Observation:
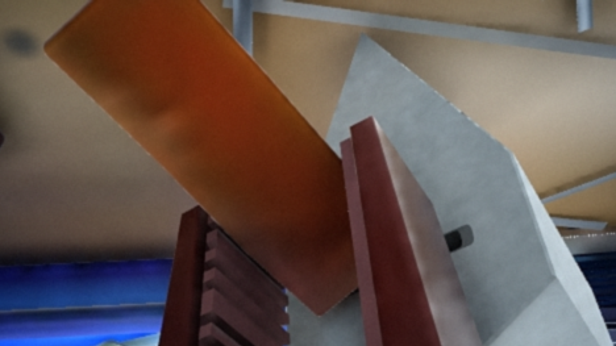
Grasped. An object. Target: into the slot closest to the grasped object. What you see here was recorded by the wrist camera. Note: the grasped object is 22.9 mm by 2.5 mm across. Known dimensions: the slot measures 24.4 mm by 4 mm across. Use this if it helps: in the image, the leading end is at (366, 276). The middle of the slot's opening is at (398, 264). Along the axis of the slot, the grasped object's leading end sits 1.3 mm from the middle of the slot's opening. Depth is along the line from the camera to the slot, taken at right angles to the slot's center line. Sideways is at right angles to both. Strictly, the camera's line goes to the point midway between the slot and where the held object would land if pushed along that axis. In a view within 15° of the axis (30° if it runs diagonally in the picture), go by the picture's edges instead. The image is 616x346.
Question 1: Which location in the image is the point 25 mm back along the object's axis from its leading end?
(286, 194)

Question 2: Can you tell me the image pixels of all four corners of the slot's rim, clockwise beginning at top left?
(340, 280), (459, 229), (463, 246), (341, 297)

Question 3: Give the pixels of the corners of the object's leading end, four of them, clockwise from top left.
(315, 311), (413, 232), (419, 240), (320, 320)

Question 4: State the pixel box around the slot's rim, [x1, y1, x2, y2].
[340, 229, 463, 297]

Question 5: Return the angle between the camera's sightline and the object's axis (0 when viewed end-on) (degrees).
46

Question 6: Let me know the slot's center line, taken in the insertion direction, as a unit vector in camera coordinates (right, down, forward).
[0.53, 0.55, 0.65]

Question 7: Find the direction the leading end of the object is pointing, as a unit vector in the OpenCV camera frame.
[0.54, 0.55, 0.64]

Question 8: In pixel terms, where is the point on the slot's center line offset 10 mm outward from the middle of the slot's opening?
(371, 233)

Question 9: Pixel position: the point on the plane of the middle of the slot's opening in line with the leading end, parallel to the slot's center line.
(370, 280)

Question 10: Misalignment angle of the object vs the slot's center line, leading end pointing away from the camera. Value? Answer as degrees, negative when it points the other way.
-1

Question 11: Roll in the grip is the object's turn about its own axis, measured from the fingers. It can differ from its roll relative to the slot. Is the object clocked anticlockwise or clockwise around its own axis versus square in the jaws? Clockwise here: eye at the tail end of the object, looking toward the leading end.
Anticlockwise

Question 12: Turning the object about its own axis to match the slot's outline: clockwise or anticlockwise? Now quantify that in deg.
21 deg clockwise

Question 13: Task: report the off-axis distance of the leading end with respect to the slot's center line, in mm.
6
